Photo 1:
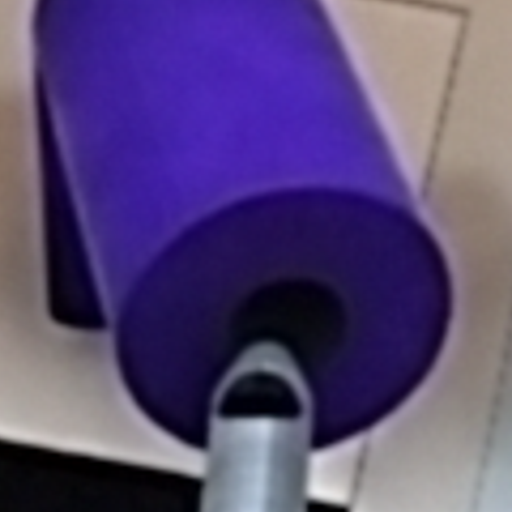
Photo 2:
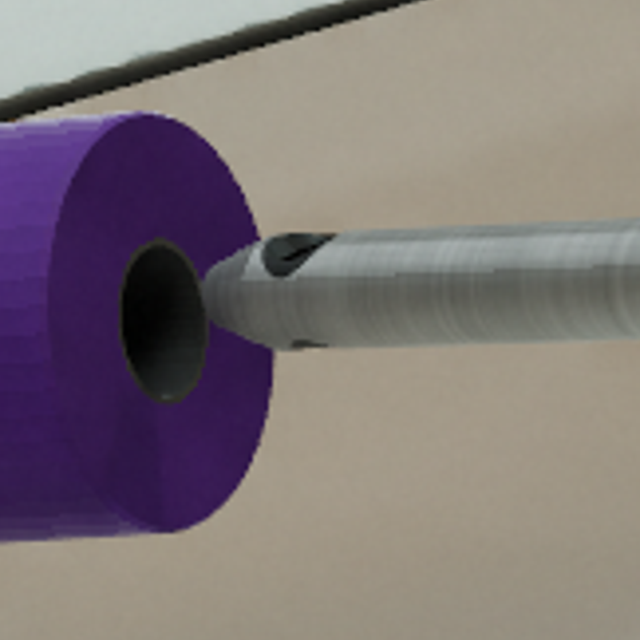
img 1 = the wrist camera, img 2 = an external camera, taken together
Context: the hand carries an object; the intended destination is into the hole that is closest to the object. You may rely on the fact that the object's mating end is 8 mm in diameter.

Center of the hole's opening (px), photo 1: (287, 328)
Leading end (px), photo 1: (266, 363)
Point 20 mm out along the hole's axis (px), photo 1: (342, 477)
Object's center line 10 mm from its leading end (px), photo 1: (260, 435)
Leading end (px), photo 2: (223, 294)
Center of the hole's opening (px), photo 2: (163, 321)
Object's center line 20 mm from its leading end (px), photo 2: (424, 287)
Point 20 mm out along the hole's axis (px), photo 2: (408, 303)
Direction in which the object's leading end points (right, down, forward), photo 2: [-0.65, 0.03, 0.76]
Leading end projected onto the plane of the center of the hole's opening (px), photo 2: (129, 302)
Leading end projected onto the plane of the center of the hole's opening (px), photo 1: (247, 308)
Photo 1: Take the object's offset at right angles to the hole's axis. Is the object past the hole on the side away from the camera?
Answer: No
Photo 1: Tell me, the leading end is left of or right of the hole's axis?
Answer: Left
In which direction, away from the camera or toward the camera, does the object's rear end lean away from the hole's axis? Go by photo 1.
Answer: Toward
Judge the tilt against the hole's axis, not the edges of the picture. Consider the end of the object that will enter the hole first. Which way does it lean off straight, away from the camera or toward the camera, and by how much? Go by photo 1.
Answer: Away from the camera, 7°
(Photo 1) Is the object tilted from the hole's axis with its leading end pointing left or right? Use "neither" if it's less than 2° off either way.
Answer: Right
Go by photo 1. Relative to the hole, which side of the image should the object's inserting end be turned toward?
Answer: Left
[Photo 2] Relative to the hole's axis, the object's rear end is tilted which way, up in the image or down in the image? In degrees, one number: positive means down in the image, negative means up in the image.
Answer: 1
